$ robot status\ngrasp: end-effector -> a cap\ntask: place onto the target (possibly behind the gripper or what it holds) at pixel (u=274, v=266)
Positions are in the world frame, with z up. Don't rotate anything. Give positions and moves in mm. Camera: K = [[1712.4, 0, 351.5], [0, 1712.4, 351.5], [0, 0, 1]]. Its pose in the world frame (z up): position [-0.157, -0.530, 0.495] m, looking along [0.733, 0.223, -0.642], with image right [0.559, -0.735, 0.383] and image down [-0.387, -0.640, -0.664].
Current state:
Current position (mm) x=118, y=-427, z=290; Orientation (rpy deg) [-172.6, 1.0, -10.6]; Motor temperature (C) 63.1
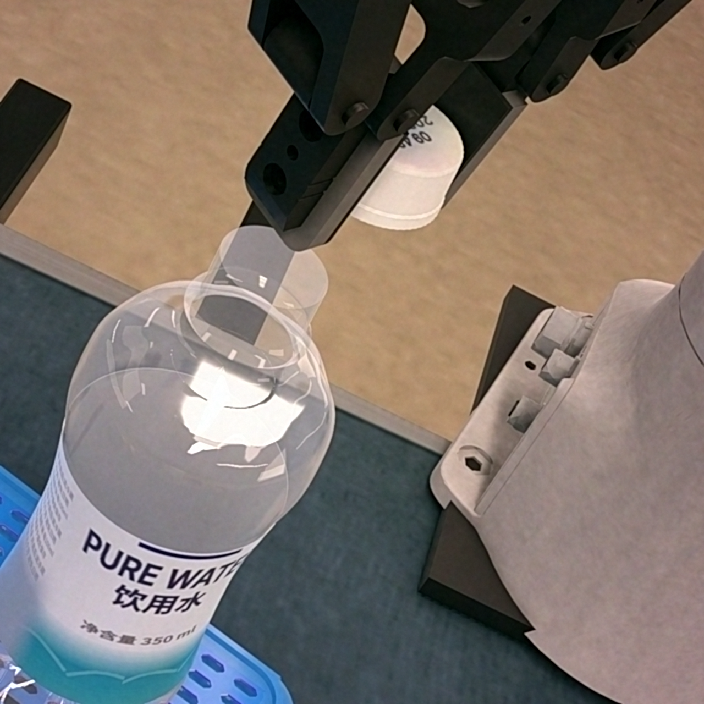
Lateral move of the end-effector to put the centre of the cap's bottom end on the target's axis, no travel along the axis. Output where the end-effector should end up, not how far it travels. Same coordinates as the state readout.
x=110, y=-420, z=290

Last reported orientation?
[-172.6, 1.0, -10.6]
